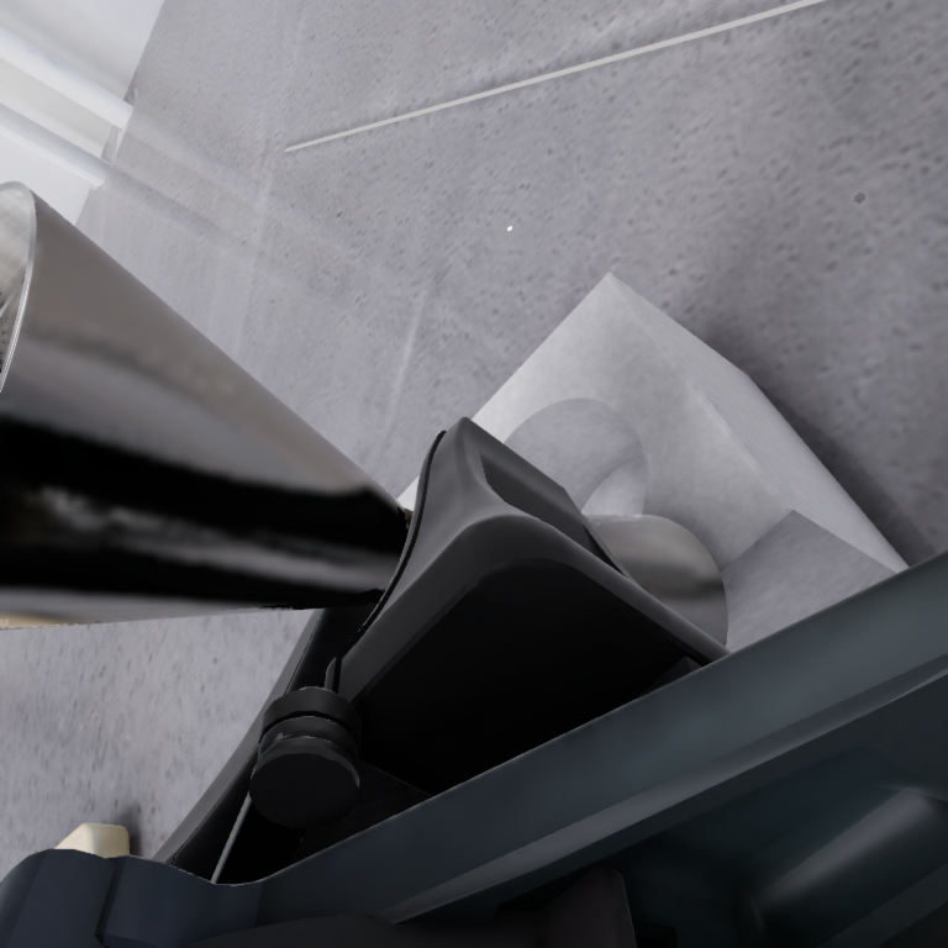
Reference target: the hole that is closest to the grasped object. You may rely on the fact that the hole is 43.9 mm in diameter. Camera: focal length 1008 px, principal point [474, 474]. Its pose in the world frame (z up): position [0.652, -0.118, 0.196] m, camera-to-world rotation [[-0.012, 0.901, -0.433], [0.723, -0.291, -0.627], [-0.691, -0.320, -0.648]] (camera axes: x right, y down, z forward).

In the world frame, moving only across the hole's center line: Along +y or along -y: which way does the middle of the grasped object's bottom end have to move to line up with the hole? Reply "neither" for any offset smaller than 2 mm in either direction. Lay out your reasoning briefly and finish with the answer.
Move toward the bottom of the picture ≈ -16.7 mm, along [0.85, -0.53, 0.00]
Move to the far side ≈ 29.7 mm, along [-0.53, -0.85, 0.00]
y: -16.7 × -0.53 + 29.7 × -0.85 = -16.4 mm
Answer: -y
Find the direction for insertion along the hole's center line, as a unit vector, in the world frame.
[0.00, 0.00, -1.00]
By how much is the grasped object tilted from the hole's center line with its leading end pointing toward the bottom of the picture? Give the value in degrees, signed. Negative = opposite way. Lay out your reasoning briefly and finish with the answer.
Leading end at [621, 632]
50 mm back along its center line: [402, 559]
If it were straight, that would be at [406, 552]
The difference has a component of 7.7 px toward the bottom of the picture
At about 7.26 px/mm, that's 7.7 / 7.26 = 1.1 mm
Its back end leans asin(1.1 / 50) = 1° that way, so its leading end points toward the top of the picture
Answer: -1
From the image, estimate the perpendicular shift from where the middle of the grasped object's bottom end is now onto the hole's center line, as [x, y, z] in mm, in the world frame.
[-29.8, -16.5, 0.0]
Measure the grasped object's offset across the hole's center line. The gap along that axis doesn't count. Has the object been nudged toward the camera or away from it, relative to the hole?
Toward it
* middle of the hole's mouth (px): [552, 502]
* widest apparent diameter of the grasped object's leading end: 246 px
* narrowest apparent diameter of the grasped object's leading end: 194 px
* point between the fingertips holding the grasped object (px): [442, 521]
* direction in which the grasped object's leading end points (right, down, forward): [0.70, 0.30, 0.65]
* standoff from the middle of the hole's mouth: 2.6 mm
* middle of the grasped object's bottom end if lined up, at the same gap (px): [544, 498]
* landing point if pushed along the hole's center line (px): [630, 635]
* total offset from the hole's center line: 34.1 mm
